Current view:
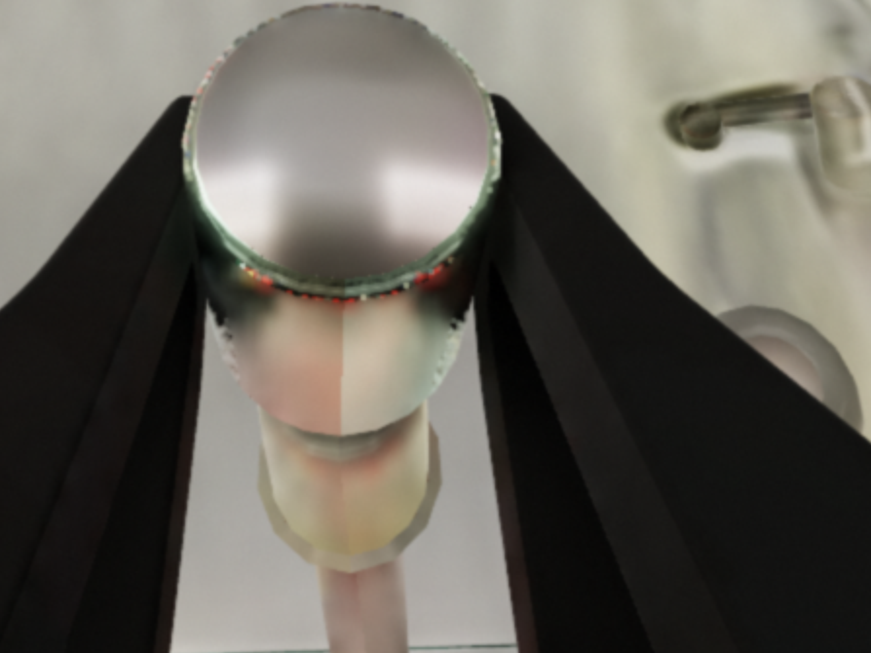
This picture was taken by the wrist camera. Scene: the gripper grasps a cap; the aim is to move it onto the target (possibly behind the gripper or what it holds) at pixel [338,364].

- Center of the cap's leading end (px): (339, 291)
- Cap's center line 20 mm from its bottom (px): (340, 199)
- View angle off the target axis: 26°
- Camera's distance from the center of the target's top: 14.7 cm
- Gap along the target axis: 27.4 mm
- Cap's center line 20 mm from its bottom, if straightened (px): (327, 172)
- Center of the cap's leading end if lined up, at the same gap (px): (324, 237)

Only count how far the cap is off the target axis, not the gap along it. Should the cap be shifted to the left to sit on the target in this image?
Yes

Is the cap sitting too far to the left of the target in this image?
No

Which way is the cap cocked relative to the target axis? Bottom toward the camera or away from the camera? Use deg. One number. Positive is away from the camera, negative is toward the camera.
8

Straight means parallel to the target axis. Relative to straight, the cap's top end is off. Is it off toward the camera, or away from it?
toward

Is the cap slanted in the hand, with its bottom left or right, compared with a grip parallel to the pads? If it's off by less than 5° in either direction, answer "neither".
neither

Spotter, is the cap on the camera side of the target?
Yes

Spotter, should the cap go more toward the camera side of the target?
No

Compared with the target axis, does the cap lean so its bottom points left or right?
Left

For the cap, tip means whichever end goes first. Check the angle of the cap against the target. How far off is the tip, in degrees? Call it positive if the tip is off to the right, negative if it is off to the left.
-3°
